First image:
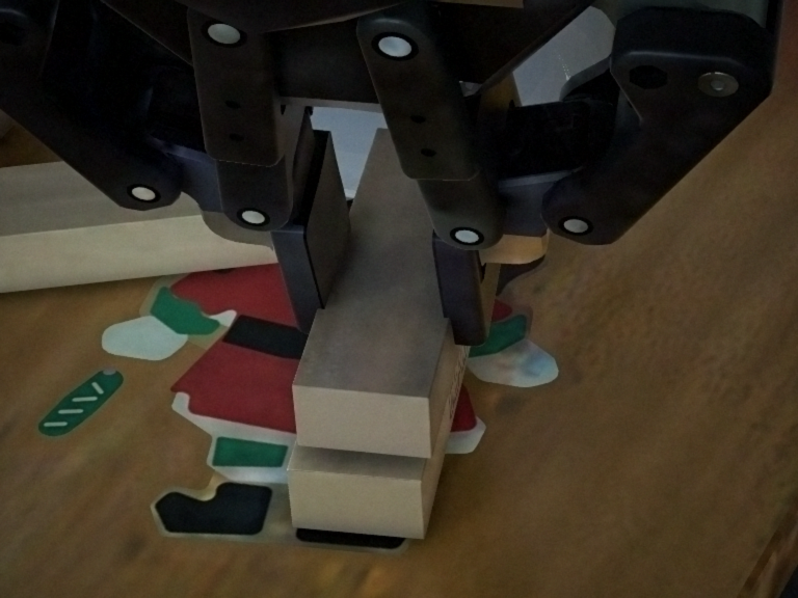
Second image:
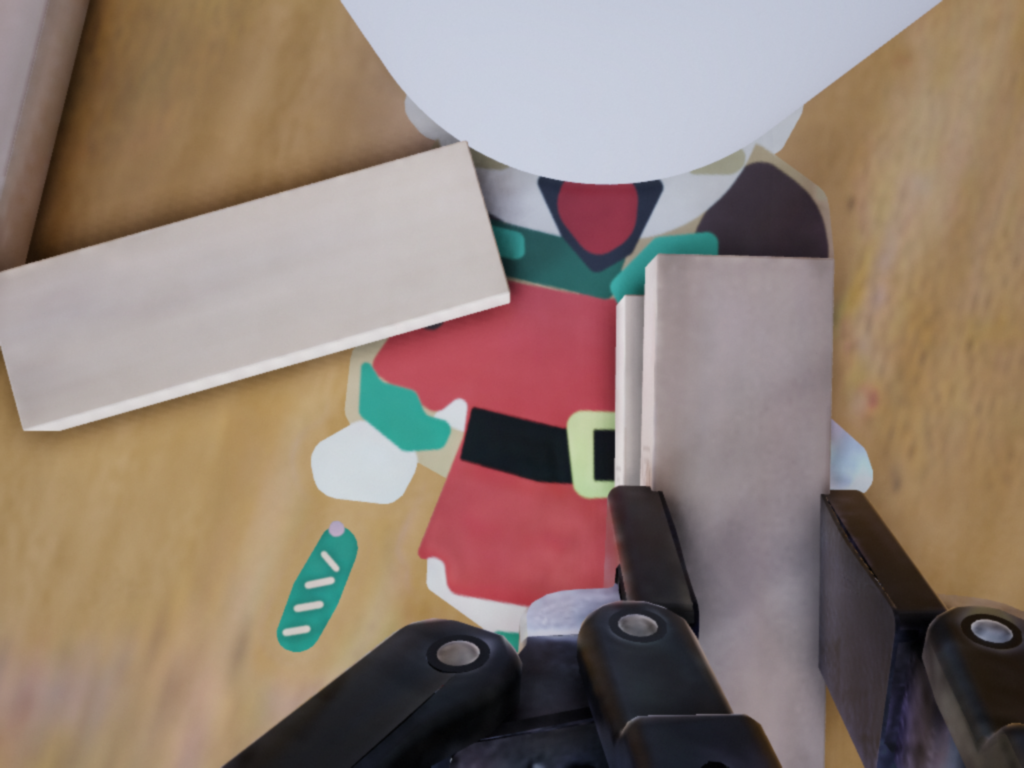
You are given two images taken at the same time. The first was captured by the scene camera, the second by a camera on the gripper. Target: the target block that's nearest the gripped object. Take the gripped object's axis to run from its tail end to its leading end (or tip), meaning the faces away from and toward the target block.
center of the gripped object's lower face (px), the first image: x=404, y=313
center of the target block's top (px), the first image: x=391, y=337
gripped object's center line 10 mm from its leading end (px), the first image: x=402, y=271
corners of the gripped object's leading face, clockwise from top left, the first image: x=380, y=185, x=500, y=194, x=432, y=459, x=297, y=446
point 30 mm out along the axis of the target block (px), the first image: x=383, y=209
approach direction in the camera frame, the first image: [0.05, 0.78, 0.63]
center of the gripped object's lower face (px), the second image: x=721, y=529
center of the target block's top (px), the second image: x=703, y=548
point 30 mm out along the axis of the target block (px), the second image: x=741, y=572
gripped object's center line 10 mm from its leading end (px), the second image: x=734, y=536
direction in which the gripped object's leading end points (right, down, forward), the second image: [0.00, 0.02, 1.00]
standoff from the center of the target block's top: 3.6 mm
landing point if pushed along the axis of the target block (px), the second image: x=717, y=527
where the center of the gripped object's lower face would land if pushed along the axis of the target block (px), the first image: x=405, y=327

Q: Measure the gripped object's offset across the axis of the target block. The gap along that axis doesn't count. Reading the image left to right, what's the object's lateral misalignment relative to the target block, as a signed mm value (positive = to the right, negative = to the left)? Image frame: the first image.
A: +2.7 mm

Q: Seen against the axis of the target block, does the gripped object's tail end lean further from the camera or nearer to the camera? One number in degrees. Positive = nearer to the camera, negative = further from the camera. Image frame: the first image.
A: 1

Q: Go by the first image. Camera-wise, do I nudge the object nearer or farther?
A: nearer

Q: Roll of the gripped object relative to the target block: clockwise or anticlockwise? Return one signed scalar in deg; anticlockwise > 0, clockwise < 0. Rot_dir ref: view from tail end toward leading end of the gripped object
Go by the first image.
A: -1

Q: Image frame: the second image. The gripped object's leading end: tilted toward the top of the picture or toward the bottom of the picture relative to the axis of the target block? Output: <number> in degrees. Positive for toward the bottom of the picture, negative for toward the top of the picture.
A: -1
